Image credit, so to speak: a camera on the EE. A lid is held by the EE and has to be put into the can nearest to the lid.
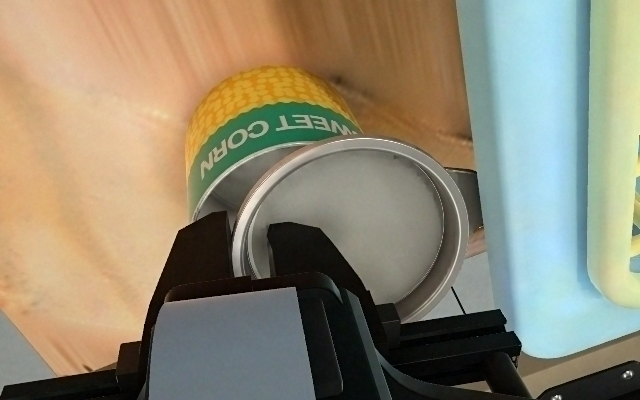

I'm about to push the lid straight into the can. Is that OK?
No. Swing the lid's tail end 9° away from the camera, pivoting on its leading end. Move the lid 12.5 mm left and 1.1 mm away from the camera. Then push it straight in.
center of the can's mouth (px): (298, 236)
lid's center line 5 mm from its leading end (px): (350, 244)
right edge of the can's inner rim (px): (395, 202)
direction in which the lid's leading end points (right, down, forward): [-0.16, -0.43, 0.89]
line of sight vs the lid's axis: 32°
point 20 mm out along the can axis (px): (312, 284)
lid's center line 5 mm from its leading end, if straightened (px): (351, 246)
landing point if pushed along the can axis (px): (339, 218)
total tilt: 9°
